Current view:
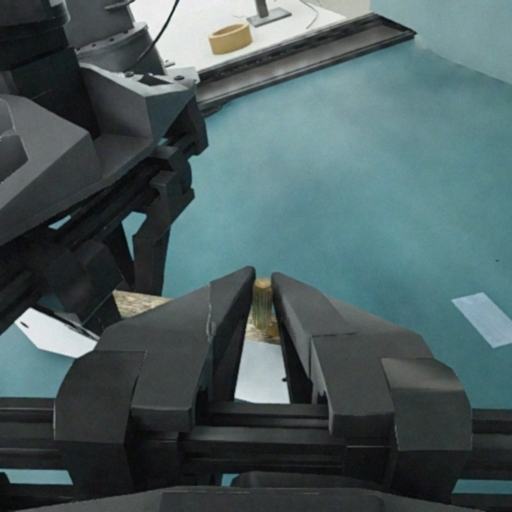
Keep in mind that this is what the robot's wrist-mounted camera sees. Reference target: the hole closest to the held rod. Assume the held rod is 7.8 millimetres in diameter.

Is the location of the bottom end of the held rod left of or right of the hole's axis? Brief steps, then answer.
Lower end at [261, 325], hole at [278, 329]
Gap along the axis ≈ 1.5 mm
Pushed straight in, it lands at [262, 327]
Its miss has a component of 14.3 px left
Scale that way ≈ 2.42 px/mm
Offset = 14.3 / 2.42 = 5.9 mm
Final answer: left
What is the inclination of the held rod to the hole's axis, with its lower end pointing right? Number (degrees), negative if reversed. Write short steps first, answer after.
Lower end at [261, 325]
20 mm back along its center line: [262, 290]
If it were straight, that would be at [248, 291]
The difference has a component of 13.4 px right
At about 2.6 px/mm, that's 13.4 / 2.6 = 5.2 mm
Its top leans asin(5.2 / 20) = 15° that way, so its lower end points left
Final answer: -15
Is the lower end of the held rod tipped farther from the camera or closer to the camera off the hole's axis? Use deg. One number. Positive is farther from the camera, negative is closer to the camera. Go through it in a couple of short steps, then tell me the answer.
Lower end at [261, 325]
20 mm back along its center line: [262, 290]
If it were straight, that would be at [248, 291]
The difference has a component of 3.2 px closer to the camera
At about 1.73 px/mm, that's 3.2 / 1.73 = 1.8 mm
Its top leans asin(1.8 / 20) = 5° that way, so its lower end points farther from the camera
Final answer: +5
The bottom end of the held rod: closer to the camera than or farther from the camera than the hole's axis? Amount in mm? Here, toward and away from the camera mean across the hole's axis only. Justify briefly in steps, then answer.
Lower end at [261, 325], hole at [278, 329]
Gap along the axis ≈ 1.5 mm
Pushed straight in, it lands at [262, 327]
Its miss has a component of 7.0 px farther from the camera
Scale that way ≈ 1.8 px/mm
Offset = 7.0 / 1.8 = 3.9 mm
Final answer: farther, 3.9 mm
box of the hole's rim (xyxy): [268, 321, 287, 336]
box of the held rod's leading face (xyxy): [252, 318, 270, 331]
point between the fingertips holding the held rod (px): [263, 279]
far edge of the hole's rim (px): [275, 322]
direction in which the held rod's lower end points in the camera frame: [-0.02, 0.76, 0.65]
